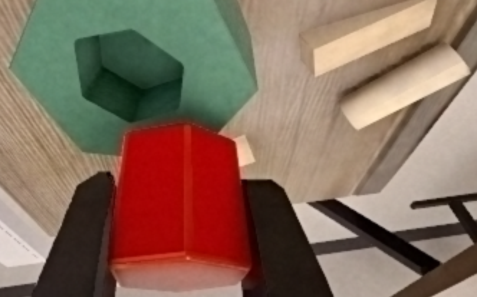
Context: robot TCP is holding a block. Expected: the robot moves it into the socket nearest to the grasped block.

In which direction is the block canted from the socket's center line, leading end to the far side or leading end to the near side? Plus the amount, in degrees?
near side, 14°
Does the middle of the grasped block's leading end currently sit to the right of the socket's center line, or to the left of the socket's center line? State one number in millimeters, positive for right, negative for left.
+25.4
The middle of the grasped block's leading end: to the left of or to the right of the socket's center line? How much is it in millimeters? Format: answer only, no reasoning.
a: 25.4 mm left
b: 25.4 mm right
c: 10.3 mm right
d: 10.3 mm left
b
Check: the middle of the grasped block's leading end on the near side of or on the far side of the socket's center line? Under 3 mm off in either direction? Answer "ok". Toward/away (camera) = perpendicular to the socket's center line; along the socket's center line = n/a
far side
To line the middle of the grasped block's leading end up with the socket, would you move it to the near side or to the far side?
near side
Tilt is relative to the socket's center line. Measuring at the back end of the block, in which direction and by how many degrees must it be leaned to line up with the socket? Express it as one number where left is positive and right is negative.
+11°
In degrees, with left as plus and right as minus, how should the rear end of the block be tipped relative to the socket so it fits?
+11°
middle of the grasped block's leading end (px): [181, 151]
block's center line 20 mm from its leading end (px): [181, 206]
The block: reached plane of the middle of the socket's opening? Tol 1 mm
no
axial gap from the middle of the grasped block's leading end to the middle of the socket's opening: 12.8 mm
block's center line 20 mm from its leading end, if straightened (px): [173, 197]
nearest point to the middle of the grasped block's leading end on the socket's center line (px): [120, 100]
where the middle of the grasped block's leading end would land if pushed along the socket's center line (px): [185, 128]
